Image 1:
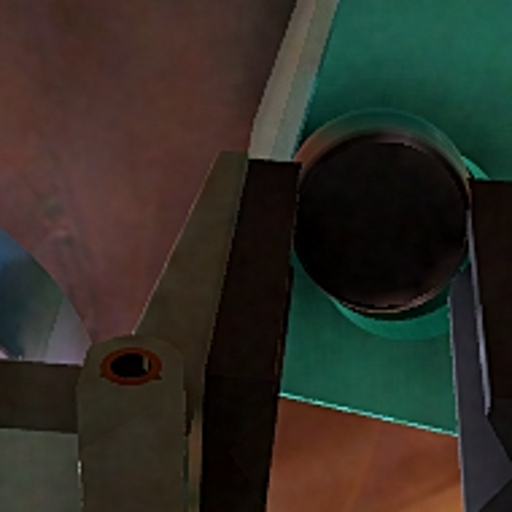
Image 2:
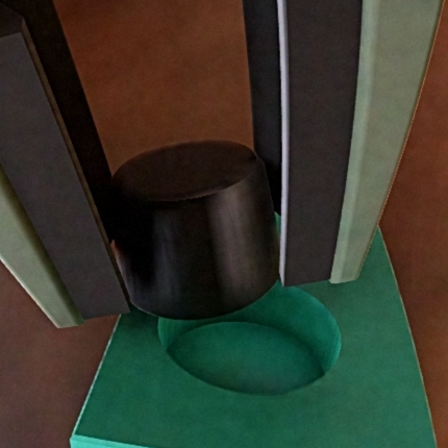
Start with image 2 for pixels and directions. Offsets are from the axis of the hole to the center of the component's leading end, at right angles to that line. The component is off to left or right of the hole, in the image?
Left
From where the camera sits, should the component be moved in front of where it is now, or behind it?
in front
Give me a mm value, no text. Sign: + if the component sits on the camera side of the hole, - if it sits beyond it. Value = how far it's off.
-6
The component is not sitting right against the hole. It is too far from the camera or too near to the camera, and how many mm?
Too far from the camera, by 6 mm.
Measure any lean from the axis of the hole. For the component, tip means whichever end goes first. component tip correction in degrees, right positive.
-10.5
